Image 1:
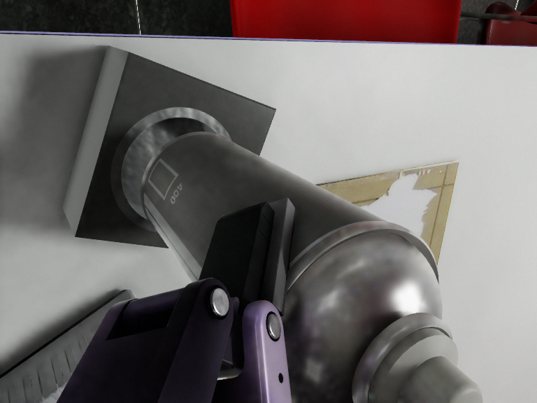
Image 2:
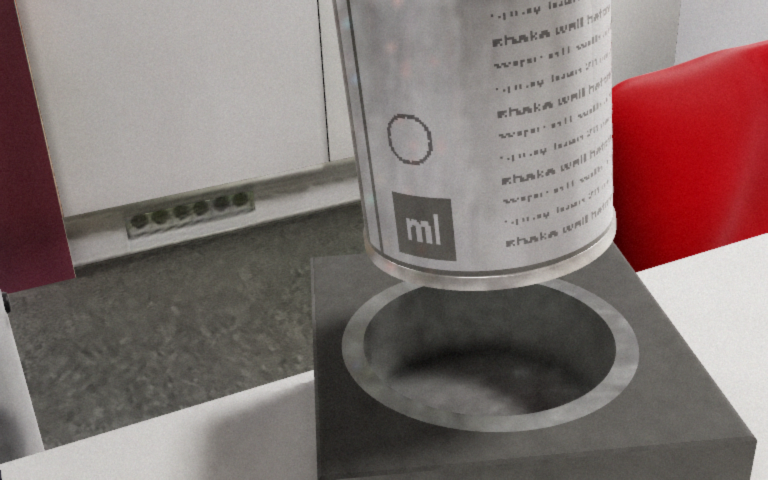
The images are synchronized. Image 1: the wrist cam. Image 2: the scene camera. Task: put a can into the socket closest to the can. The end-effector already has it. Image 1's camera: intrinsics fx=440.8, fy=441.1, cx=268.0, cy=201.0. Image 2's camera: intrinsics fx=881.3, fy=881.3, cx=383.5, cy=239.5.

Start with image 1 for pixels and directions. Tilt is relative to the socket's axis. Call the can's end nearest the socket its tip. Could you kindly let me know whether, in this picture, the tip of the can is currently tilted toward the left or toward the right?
The tip is tilted toward the right.
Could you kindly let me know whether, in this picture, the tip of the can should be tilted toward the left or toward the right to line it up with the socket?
The tip should be tilted toward the left.
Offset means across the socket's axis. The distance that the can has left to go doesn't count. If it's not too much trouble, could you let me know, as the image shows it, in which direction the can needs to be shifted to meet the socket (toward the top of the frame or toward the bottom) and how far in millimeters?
Toward the bottom of the frame, 0.8 mm
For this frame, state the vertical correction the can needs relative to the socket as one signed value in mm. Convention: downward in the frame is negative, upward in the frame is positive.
-0.8 mm
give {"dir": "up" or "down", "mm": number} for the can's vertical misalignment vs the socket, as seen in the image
{"dir": "up", "mm": 0.8}
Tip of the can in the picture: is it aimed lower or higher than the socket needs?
lower
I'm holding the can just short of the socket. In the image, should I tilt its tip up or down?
Up
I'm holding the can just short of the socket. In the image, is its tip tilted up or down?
Down
